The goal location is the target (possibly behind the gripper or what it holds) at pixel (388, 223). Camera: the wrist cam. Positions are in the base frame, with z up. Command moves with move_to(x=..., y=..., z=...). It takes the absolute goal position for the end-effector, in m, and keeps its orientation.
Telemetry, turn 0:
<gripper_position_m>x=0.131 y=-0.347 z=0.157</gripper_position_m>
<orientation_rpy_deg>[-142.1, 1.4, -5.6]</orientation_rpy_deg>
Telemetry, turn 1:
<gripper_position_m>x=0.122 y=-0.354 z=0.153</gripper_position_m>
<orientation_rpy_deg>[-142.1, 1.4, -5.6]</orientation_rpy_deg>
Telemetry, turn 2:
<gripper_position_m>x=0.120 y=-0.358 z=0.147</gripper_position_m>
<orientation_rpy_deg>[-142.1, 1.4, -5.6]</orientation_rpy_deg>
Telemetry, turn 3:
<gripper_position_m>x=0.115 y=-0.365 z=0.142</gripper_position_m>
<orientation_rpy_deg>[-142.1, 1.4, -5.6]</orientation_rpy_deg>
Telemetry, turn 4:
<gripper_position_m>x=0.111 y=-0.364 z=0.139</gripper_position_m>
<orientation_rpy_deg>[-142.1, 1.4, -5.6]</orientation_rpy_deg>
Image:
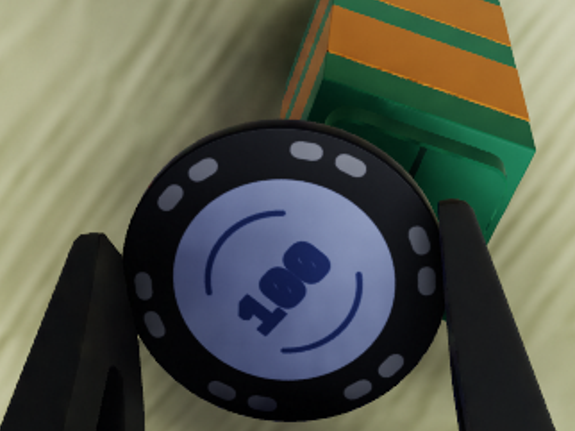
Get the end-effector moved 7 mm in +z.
move_to(x=0.111, y=-0.364, z=0.146)
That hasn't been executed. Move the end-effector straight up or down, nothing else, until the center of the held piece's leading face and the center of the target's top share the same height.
move_to(x=0.111, y=-0.364, z=0.117)
